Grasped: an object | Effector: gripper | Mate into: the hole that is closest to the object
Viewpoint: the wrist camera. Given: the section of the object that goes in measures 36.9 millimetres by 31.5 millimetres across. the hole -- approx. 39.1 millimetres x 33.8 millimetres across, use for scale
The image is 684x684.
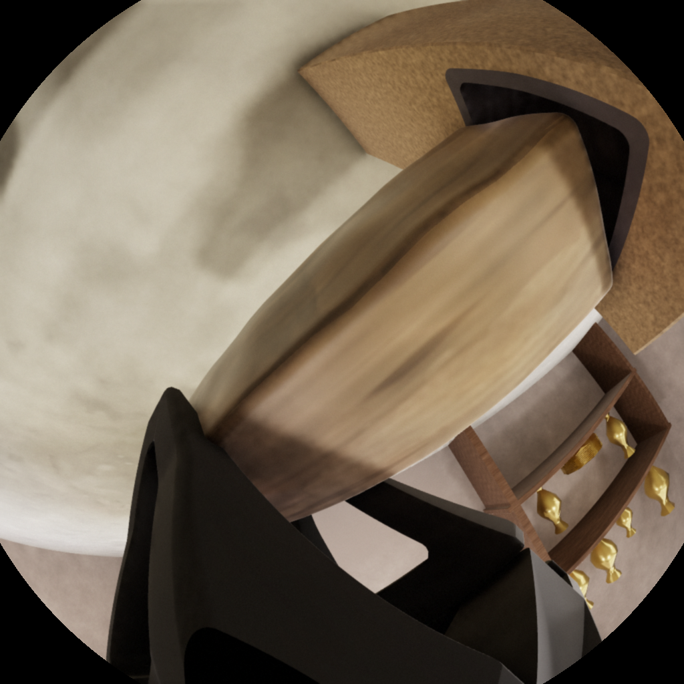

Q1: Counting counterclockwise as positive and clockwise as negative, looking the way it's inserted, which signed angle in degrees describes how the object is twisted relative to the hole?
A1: 23°
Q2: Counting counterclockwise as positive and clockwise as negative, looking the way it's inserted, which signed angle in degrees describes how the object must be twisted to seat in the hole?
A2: -23°
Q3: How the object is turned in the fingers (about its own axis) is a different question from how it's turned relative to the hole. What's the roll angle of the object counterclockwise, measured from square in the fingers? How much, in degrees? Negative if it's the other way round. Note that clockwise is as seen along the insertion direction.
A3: 16
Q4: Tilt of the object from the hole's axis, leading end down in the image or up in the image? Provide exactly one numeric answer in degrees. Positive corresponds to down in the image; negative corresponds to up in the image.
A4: 0
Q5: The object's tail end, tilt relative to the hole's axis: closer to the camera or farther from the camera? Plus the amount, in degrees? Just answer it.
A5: 0 deg
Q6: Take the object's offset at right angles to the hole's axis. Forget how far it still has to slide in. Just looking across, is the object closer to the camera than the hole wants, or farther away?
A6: farther away
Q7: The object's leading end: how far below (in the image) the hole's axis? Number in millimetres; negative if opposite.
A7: 2.2
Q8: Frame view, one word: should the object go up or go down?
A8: up
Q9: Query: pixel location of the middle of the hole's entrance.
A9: (543, 182)
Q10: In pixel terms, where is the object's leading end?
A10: (545, 195)
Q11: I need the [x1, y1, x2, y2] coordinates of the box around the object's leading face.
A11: [460, 108, 616, 287]
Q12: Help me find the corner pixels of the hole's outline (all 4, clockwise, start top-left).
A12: (454, 78), (634, 136), (594, 284), (496, 207)
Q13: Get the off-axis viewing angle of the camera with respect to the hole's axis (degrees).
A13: 53
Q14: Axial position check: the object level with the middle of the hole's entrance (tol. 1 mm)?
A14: yes
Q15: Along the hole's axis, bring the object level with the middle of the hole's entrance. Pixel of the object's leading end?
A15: (547, 194)
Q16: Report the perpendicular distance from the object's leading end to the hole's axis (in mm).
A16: 2.9
